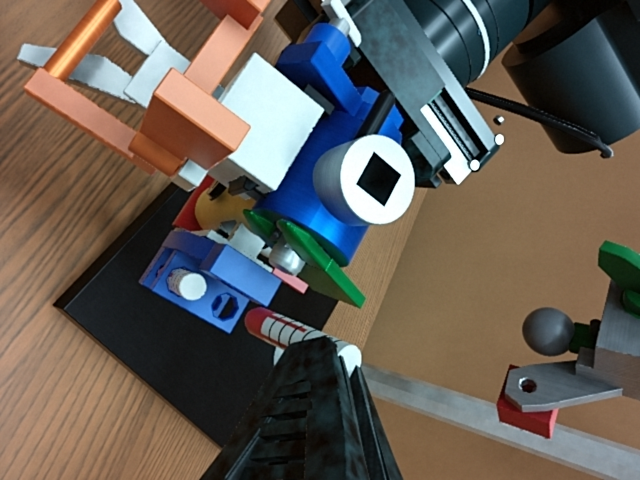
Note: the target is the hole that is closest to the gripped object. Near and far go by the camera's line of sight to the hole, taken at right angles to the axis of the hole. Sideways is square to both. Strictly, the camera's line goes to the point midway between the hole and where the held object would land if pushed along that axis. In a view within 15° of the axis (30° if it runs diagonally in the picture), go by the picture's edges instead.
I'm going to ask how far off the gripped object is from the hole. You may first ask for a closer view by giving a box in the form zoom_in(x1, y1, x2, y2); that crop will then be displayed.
zoom_in(170, 230, 340, 400)
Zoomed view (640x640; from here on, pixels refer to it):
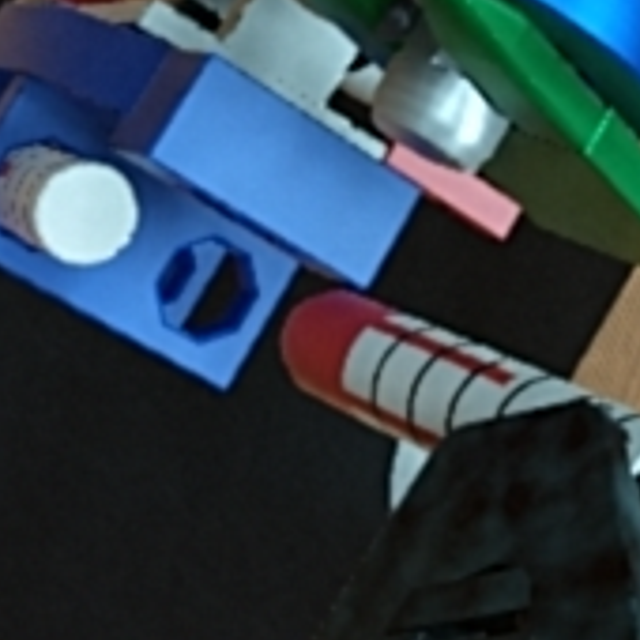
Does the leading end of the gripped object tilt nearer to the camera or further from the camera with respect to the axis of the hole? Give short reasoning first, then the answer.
If it were straight, the gripped object would be seen about 23° from end-on
It's seen about 35° from end-on
Its rear end leans 35 - 23 = 12° further from the camera, so its leading end points nearer to the camera
=> nearer
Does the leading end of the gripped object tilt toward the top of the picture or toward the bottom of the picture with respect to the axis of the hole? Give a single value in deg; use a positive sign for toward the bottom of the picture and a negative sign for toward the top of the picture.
-1
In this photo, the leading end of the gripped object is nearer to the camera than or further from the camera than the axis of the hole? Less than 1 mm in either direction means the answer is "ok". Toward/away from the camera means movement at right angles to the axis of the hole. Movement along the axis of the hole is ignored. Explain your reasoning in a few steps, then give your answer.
Leading end at (314, 334), hole at (206, 289)
Gap along the axis ≈ 34.7 mm
Pushed straight in, it lands at (192, 281)
Its miss has a component of 16.5 px nearer to the camera
Scale that way ≈ 9.18 px/mm
Offset = 16.5 / 9.18 = 1.8 mm
=> nearer
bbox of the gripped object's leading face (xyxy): [274, 290, 352, 378]
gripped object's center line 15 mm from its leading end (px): (411, 379)
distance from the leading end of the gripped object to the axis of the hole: 1.8 mm
